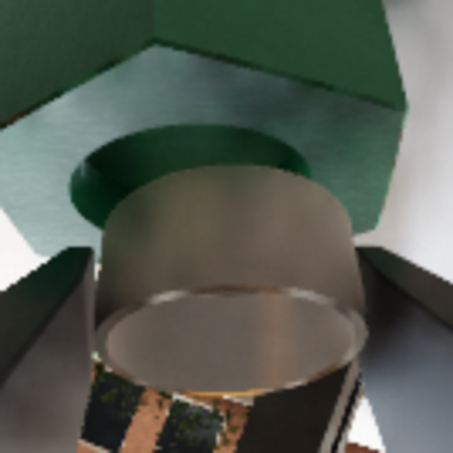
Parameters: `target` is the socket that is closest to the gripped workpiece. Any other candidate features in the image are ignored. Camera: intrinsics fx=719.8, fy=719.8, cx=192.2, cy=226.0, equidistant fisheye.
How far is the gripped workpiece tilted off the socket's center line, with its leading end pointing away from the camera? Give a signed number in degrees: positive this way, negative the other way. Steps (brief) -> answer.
If it were straight, the gripped workpiece would be seen about 64° from end-on
It's seen about 58° from end-on
Its rear end leans 64 - 58 = 6° closer to the camera, so its leading end points farther from the camera
Answer: 6

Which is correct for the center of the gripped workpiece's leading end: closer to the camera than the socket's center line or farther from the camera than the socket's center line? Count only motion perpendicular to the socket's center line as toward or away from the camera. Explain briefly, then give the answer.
Leading end at (227, 233), socket at (191, 194)
Gap along the axis ≈ 9.4 mm
Pushed straight in, it lands at (224, 180)
Its miss has a component of 13.0 px closer to the camera
Scale that way ≈ 3.05 px/mm
Offset = 13.0 / 3.05 = 4.3 mm
Answer: Closer

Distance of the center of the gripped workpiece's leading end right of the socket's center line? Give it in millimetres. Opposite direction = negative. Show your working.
Leading end at (227, 233), socket at (191, 194)
Gap along the axis ≈ 9.4 mm
Pushed straight in, it lands at (224, 180)
Its miss has a component of 33.0 px right
Scale that way ≈ 6.18 px/mm
Offset = 33.0 / 6.18 = 5.3 mm
Answer: 5.3

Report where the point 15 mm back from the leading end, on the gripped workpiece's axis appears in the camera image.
(230, 322)

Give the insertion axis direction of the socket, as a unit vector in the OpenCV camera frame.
[-0.03, -0.89, 0.45]

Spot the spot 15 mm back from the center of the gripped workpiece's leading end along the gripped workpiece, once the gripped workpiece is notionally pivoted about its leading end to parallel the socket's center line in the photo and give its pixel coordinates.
(232, 326)

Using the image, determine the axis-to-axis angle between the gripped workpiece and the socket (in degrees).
6 degrees
